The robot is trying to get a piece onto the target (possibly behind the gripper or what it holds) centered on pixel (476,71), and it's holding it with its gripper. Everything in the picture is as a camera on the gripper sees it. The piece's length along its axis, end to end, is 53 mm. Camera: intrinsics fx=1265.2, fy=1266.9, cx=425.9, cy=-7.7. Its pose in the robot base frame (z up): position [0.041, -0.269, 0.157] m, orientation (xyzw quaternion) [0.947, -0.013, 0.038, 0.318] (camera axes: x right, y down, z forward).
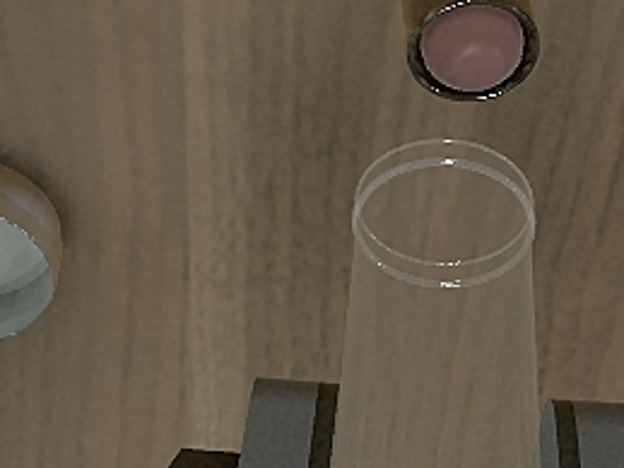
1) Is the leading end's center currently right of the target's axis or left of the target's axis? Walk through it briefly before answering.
Leading end at [444, 203], target at [476, 71]
Gap along the axis ≈ 15.4 mm
Pushed straight on, it lands at [431, 101]
Its miss has a component of 49.2 px left
Scale that way ≈ 9.1 px/mm
Offset = 49.2 / 9.1 = 5.4 mm
Answer: Left
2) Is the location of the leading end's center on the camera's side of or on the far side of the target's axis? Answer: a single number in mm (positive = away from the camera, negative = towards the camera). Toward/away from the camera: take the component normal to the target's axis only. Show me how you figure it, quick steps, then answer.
Leading end at [444, 203], target at [476, 71]
Gap along the axis ≈ 15.4 mm
Pushed straight on, it lands at [431, 101]
Its miss has a component of 23.7 px away from the camera
Scale that way ≈ 6.81 px/mm
Offset = 23.7 / 6.81 = 3.5 mm
Answer: 3.5
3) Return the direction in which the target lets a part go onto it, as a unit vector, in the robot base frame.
[0.00, 0.00, -1.00]
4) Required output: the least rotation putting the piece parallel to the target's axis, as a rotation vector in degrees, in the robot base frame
[1, 6, 0]
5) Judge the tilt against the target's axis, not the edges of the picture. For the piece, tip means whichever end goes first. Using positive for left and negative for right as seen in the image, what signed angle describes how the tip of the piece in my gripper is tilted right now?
-6°
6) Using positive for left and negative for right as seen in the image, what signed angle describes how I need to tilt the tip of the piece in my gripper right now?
6°
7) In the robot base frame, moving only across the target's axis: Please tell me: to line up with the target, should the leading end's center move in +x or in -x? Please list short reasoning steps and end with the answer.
Move right ≈ 5.4 mm, along [0.99, 0.12, 0.00]
Move away from the camera ≈ -3.5 mm, along [0.12, -0.99, 0.00]
x: 5.4 × 0.99 + -3.5 × 0.12 = 4.9 mm
Answer: +x
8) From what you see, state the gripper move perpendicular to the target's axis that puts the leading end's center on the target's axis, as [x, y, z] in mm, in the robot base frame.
[5.0, 4.1, 0.0]
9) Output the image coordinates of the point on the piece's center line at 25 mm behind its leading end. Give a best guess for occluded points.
[438, 417]
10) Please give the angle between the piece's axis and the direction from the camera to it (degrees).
46 degrees
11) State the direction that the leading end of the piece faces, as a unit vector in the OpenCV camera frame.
[0.03, -0.59, 0.80]
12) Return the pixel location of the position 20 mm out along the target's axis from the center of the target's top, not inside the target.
[499, 206]
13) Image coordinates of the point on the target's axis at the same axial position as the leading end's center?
[494, 171]
